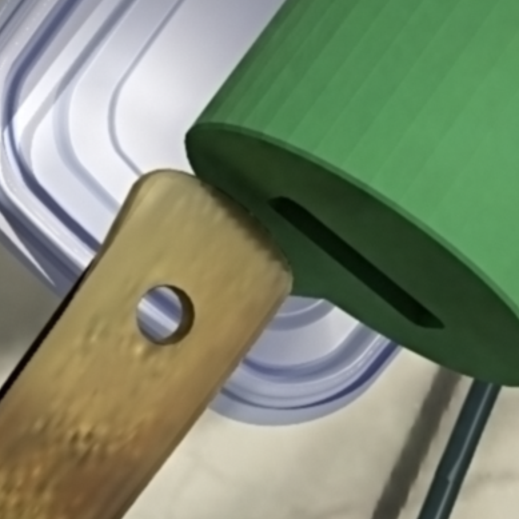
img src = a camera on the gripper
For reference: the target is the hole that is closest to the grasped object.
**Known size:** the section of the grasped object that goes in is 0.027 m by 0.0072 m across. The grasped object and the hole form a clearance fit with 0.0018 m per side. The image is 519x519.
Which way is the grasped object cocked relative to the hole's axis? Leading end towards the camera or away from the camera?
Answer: Towards
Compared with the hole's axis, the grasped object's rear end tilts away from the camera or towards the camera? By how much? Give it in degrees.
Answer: 3° away
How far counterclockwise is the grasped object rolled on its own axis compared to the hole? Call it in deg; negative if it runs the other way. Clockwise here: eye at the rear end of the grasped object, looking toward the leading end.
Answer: 0
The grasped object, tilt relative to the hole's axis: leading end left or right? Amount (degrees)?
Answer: 1° right
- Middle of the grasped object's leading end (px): (237, 204)
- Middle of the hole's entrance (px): (356, 264)
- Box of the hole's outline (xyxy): [262, 194, 452, 329]
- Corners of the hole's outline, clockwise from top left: (262, 200), (288, 194), (452, 329), (417, 327)
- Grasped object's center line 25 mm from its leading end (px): (133, 345)
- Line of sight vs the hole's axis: 75°
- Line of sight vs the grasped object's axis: 79°
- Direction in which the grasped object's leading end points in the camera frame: [0.59, -0.80, 0.13]
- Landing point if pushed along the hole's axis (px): (248, 189)
